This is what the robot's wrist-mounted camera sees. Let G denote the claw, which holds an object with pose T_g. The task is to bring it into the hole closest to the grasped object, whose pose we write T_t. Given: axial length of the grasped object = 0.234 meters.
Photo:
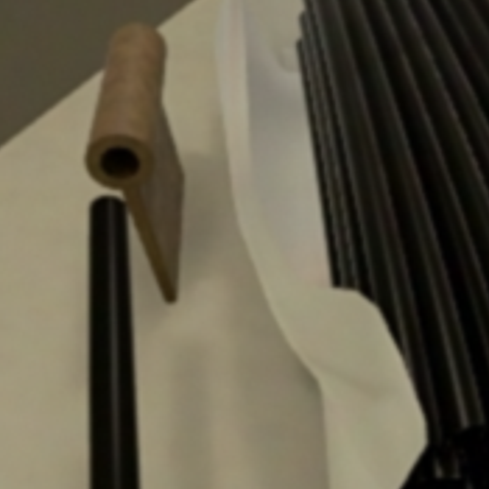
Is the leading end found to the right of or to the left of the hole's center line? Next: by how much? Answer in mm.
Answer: Left, 0.9 mm
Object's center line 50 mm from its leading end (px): (112, 401)
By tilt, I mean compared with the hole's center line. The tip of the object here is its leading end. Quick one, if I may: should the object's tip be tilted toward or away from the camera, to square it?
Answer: Away
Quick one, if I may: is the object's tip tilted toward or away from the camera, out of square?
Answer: Toward
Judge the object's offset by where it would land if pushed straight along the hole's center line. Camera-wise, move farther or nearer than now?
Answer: Farther
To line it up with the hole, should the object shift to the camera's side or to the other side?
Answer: the other side
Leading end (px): (108, 209)
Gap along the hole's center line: 24.1 mm
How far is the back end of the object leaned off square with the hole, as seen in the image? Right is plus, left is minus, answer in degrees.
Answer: 8°
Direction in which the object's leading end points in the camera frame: [-0.03, -0.61, 0.79]
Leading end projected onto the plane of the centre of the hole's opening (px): (118, 146)
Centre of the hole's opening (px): (119, 163)
